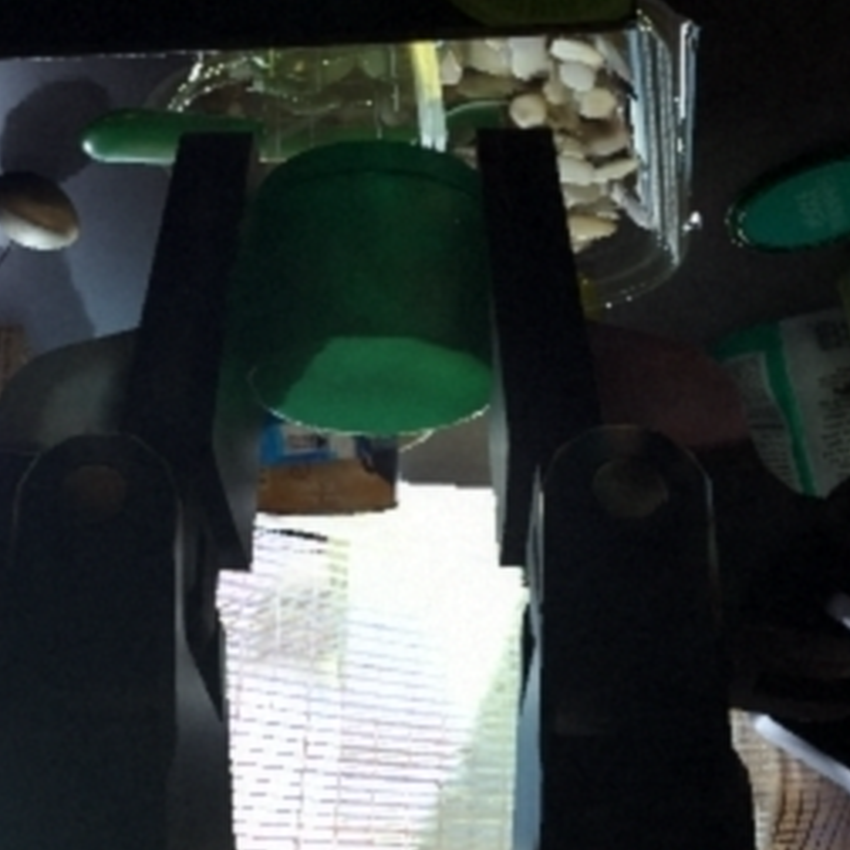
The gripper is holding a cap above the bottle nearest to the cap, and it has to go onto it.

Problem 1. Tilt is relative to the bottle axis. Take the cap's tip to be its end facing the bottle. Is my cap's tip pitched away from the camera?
Yes.
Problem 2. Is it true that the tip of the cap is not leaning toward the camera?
Yes
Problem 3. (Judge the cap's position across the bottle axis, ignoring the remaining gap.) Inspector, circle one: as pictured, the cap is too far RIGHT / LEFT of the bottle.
Right
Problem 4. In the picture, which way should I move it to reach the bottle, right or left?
left
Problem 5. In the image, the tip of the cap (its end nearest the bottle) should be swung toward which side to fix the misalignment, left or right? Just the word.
left
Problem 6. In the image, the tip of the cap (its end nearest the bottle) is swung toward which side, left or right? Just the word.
right
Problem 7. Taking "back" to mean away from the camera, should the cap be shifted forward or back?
back
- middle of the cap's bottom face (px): x=376, y=211
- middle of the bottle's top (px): x=354, y=157
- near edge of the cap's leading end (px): x=372, y=137
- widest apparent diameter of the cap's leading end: 243 px
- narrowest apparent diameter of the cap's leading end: 135 px
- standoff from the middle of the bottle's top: 8.1 mm
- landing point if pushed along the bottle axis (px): x=370, y=143
